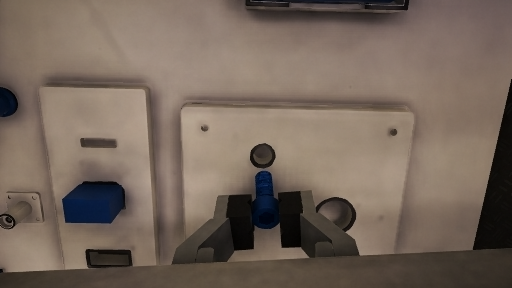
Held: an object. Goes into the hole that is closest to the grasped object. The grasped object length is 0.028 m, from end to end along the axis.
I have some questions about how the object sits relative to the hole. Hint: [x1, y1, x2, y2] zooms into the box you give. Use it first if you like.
[210, 140, 310, 240]
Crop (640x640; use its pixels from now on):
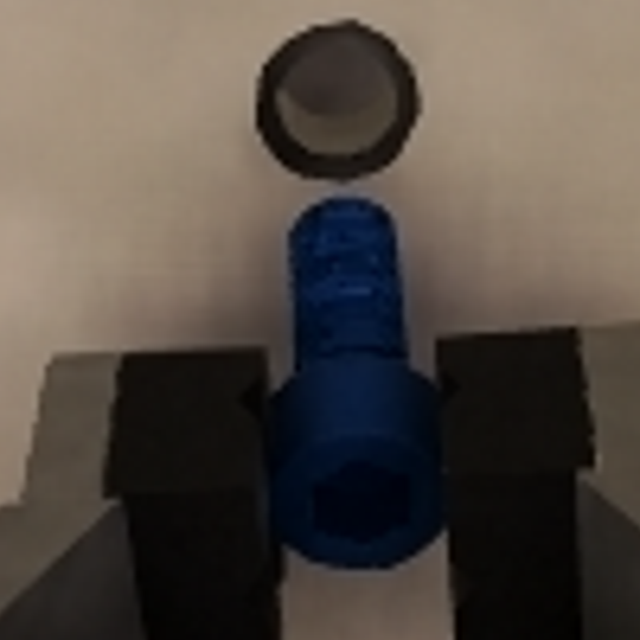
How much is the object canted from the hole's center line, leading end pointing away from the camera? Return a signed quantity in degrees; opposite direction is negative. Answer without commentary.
-17
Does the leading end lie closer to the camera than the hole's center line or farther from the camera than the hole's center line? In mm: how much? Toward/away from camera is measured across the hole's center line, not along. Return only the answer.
Farther, 9.8 mm
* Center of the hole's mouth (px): [337, 103]
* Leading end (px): [343, 237]
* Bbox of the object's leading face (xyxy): [289, 195, 396, 279]
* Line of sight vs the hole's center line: 19°
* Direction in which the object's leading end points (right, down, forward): [-0.02, -0.55, 0.83]
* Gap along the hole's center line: 2.8 mm
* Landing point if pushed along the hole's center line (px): [342, 224]
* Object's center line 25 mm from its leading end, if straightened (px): [352, 381]
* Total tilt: 17°
